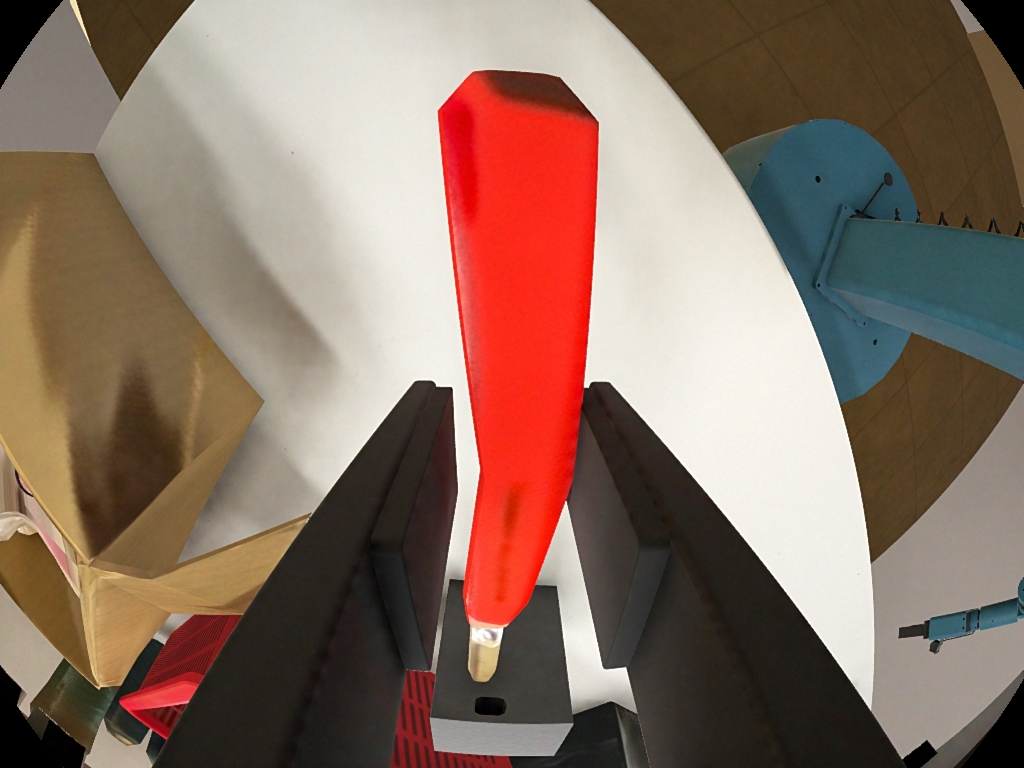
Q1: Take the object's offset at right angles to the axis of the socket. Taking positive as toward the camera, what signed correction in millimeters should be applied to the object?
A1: +4 mm

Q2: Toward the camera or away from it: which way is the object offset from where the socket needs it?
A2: Away

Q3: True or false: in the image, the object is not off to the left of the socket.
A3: False

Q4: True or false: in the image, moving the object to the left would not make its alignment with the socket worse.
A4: False

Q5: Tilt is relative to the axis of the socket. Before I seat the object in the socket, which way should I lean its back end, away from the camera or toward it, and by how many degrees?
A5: Away from the camera, by 5 degrees.

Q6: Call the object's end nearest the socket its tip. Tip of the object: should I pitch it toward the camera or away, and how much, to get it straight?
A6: Toward, 5°

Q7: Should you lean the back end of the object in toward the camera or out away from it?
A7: away
